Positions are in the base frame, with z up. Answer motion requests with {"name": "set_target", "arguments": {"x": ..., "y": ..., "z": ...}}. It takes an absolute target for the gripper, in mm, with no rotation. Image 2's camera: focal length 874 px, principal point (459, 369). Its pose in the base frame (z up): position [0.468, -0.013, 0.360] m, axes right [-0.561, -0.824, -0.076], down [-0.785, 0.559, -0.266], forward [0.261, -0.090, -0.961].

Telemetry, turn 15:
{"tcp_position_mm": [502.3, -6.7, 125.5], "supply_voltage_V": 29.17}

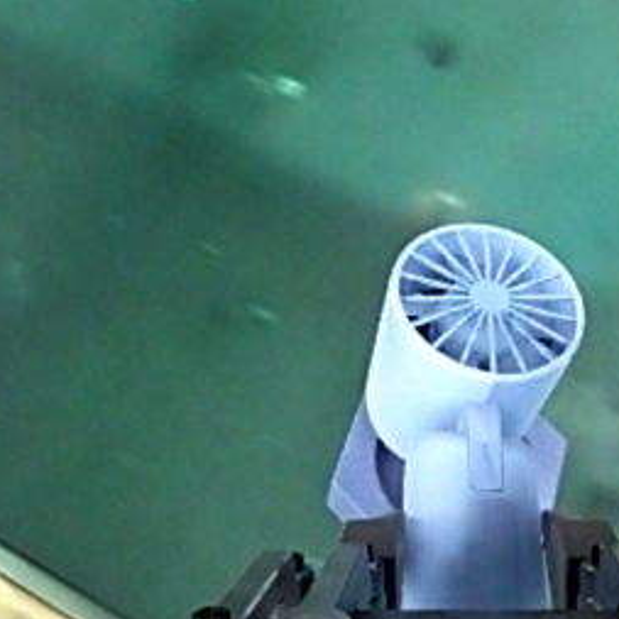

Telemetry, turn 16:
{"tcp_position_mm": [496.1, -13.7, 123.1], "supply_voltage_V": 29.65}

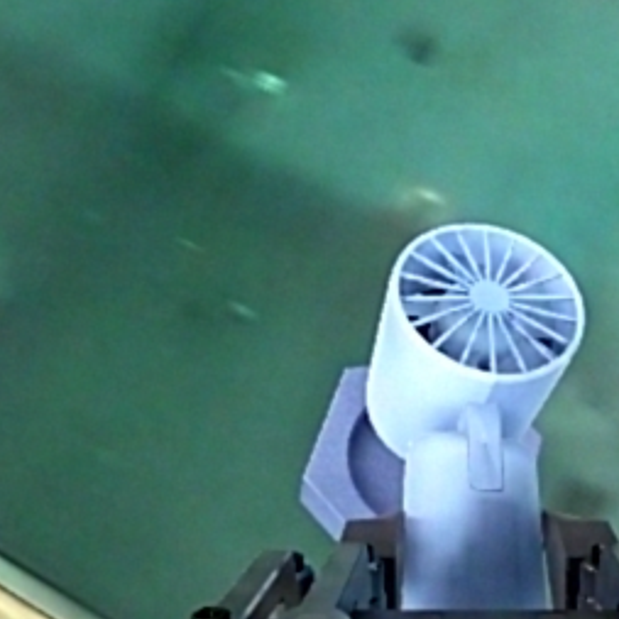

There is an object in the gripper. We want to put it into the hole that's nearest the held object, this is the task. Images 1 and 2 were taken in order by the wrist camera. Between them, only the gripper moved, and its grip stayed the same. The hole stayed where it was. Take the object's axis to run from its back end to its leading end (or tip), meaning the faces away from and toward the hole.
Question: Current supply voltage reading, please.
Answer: 29.65 V

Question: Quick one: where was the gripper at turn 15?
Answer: [502.3, -6.7, 125.5]

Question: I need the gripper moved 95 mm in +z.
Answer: {"name": "set_target", "arguments": {"x": 496.1, "y": -13.7, "z": 218.1}}
